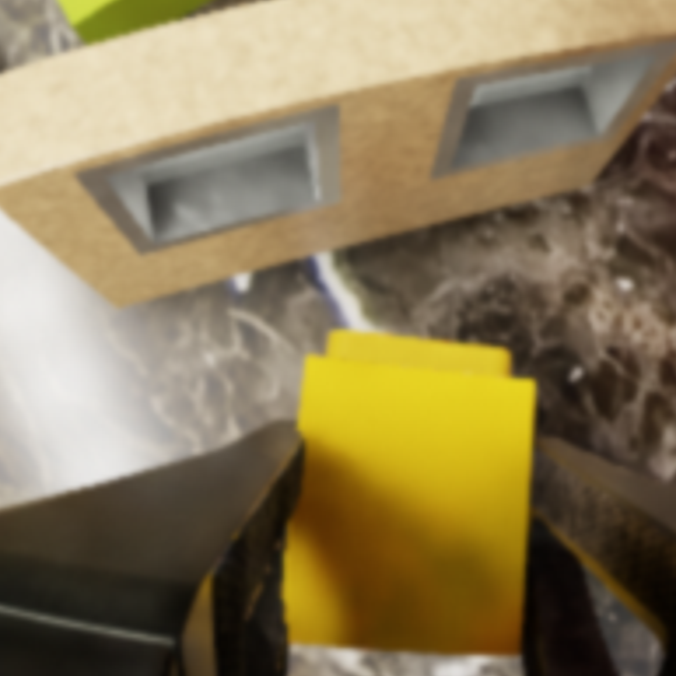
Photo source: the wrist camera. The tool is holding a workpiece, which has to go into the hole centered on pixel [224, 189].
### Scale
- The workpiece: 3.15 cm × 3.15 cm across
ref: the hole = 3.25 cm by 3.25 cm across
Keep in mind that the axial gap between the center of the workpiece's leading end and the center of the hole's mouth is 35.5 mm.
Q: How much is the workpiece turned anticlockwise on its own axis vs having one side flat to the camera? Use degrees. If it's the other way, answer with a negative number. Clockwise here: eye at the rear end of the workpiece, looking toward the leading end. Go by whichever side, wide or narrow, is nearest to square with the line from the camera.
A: -5
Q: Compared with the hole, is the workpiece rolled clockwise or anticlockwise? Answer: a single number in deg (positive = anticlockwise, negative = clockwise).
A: -2
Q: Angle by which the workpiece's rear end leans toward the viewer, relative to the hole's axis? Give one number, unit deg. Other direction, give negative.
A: +3
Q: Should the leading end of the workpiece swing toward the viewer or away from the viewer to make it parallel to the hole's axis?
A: toward
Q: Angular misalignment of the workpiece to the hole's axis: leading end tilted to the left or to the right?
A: right
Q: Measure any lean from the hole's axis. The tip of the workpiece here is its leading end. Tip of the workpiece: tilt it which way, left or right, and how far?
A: 22° to the left
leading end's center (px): [413, 357]
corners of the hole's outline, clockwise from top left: [104, 176], [314, 121], [321, 200], [154, 244]
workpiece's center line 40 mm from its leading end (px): [393, 617]
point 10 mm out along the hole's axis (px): [236, 244]
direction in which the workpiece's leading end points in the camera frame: [0.06, -0.95, 0.32]
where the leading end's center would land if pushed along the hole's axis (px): [354, 153]
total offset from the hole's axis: 22.6 mm
